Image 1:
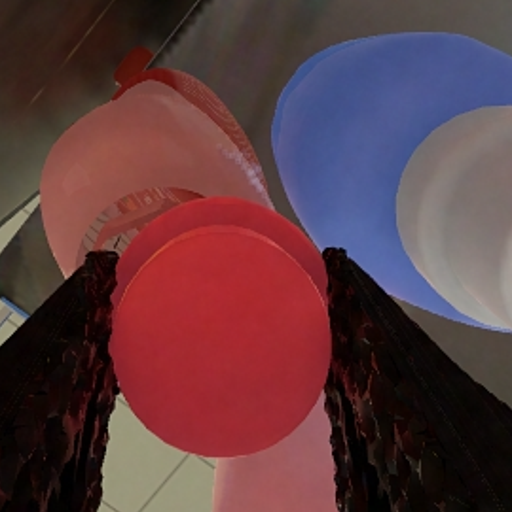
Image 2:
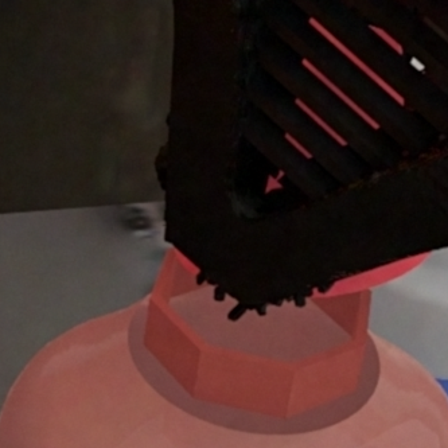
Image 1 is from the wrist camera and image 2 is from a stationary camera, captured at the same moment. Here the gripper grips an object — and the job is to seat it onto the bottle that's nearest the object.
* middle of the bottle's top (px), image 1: [161, 293]
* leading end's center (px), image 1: [220, 303]
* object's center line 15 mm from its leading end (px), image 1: [221, 323]
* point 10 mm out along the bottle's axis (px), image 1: [156, 318]
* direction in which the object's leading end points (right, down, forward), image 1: [-0.01, 0.12, 0.99]
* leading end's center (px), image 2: [305, 231]
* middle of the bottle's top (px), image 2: [262, 294]
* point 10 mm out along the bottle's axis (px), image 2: [274, 232]
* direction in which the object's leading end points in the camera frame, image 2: [0.08, 0.94, 0.34]
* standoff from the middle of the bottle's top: 4.8 mm
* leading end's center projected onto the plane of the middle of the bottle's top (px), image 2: [299, 260]
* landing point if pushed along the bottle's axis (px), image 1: [220, 292]
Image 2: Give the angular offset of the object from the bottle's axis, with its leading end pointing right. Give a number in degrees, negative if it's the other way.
13
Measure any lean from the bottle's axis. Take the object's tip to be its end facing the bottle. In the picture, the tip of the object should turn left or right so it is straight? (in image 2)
left
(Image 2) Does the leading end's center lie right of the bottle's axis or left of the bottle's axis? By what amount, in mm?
4.0 mm right
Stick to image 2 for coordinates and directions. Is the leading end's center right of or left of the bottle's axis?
right
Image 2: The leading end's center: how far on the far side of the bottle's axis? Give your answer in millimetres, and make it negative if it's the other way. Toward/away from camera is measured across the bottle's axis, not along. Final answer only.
9.7
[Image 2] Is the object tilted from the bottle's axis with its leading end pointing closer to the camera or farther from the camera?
closer
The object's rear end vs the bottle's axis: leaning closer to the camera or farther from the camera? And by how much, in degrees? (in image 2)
5° farther
